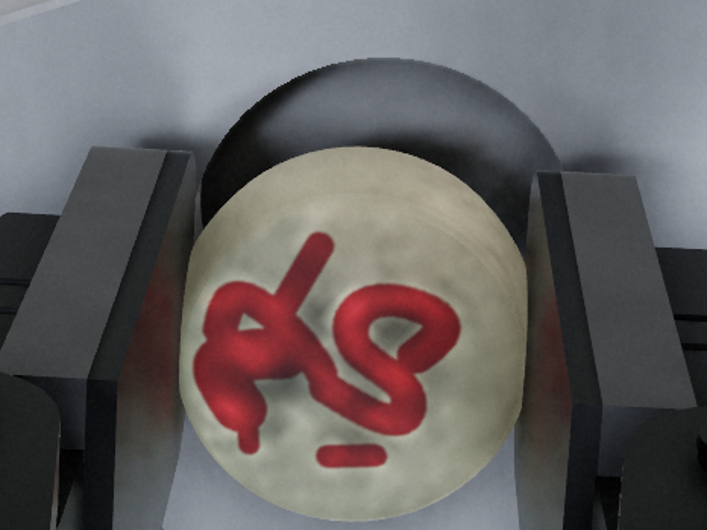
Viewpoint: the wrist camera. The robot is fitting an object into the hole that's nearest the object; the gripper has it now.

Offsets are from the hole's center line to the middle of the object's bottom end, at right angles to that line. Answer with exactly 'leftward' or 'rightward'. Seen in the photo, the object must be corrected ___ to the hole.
rightward
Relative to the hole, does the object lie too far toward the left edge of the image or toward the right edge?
It lies too far toward the left edge.
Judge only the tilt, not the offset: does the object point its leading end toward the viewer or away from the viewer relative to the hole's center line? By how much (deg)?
away, 0.7 deg
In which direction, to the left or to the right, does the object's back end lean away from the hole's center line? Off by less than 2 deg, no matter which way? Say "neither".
neither
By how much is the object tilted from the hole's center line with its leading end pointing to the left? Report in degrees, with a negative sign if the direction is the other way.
0.2
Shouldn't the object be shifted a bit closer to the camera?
Yes
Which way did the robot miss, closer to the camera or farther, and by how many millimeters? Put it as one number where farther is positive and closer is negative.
+4.3 mm
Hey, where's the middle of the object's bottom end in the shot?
[357, 297]
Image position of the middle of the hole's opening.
[385, 241]
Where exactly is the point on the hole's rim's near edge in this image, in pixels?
[396, 57]
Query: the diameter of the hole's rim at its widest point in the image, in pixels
387 px
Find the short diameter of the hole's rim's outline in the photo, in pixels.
357 px
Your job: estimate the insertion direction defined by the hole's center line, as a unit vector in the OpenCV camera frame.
[-0.01, -0.23, 0.97]
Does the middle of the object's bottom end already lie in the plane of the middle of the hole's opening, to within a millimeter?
yes
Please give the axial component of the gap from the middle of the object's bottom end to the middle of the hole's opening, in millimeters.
0.2 mm
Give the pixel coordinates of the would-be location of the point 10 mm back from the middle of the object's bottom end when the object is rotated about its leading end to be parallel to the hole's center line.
[352, 364]
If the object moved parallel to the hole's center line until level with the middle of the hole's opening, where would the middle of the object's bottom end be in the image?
[357, 296]
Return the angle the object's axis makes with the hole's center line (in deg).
0.7 deg
